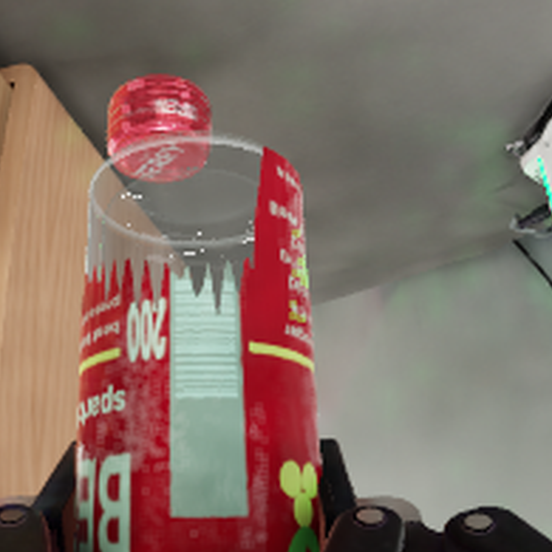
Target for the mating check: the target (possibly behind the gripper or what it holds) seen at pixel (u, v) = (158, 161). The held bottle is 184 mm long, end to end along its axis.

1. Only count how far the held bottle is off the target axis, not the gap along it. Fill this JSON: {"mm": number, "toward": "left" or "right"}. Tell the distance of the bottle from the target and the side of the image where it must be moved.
{"mm": 9.4, "toward": "left"}
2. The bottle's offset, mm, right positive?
9.4 mm
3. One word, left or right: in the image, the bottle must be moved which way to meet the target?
left
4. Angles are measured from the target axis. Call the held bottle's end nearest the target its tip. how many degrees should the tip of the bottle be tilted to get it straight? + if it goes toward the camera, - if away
+3°
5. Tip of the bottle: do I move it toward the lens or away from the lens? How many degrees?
Toward the lens, 3°
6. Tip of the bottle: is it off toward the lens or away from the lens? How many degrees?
Away from the lens, 3°
